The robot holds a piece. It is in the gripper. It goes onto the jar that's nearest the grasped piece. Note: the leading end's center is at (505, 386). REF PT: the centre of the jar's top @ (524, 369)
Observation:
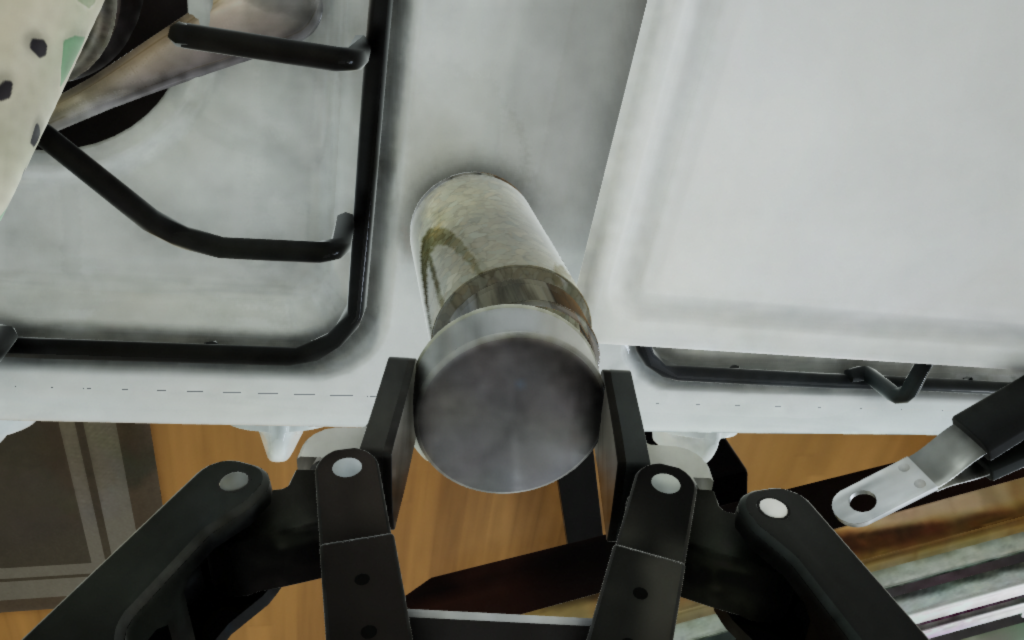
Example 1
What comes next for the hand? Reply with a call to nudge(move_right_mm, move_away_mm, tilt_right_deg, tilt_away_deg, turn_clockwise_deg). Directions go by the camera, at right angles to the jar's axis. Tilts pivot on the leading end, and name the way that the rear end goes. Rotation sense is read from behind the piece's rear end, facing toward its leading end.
nudge(5.7, -0.7, 4, 3, 0)
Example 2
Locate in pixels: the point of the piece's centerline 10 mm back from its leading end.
(510, 410)
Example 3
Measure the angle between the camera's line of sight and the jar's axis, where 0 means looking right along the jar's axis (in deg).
35.5 degrees
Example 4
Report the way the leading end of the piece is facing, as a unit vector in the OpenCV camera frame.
[-0.12, -0.47, 0.88]
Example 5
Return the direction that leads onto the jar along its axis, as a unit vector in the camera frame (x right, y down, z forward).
[-0.19, -0.49, 0.85]
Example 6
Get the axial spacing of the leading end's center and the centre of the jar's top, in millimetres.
2.9 mm
